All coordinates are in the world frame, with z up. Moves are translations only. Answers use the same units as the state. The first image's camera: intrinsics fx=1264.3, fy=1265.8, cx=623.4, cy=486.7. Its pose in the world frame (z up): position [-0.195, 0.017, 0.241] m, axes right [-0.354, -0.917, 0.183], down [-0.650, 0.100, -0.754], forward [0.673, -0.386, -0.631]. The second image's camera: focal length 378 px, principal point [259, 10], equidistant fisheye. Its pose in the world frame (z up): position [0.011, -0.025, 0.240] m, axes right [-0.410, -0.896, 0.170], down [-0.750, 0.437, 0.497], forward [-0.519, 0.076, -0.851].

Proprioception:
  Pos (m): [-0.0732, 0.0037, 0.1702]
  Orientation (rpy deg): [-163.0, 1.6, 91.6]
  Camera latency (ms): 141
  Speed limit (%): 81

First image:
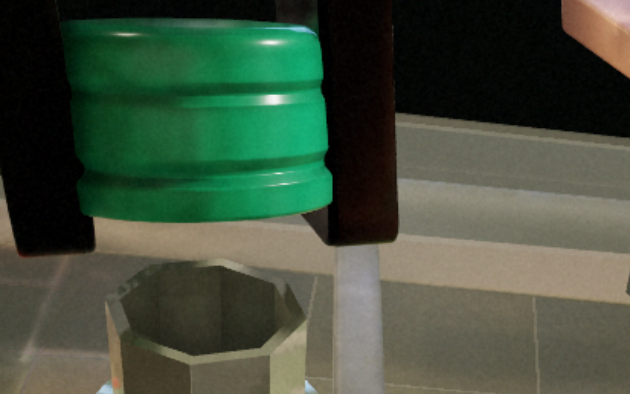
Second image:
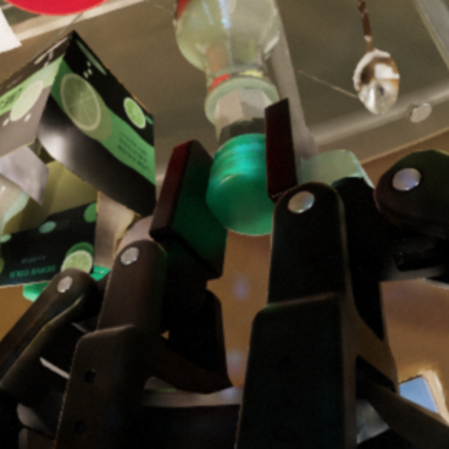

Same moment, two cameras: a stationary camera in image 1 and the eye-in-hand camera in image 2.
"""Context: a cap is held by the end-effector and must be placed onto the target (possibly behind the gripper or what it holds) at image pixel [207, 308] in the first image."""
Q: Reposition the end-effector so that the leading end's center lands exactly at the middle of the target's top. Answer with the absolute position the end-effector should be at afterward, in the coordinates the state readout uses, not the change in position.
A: [-0.0733, 0.0037, 0.1578]
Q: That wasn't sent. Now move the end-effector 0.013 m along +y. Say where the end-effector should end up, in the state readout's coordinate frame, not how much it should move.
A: [-0.0732, 0.0167, 0.1702]
